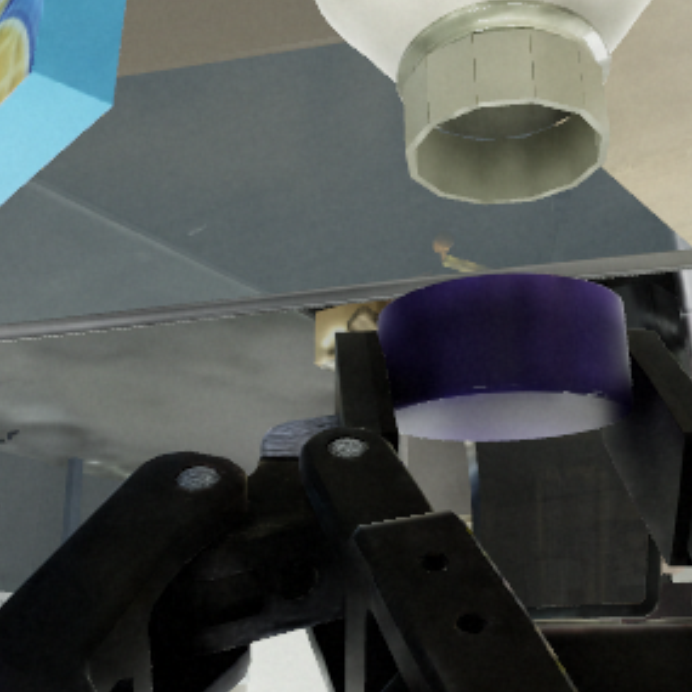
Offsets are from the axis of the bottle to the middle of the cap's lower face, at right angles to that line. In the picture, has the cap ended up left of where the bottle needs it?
Yes
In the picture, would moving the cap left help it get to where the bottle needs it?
No
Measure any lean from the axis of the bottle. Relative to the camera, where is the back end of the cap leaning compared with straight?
Away from the camera
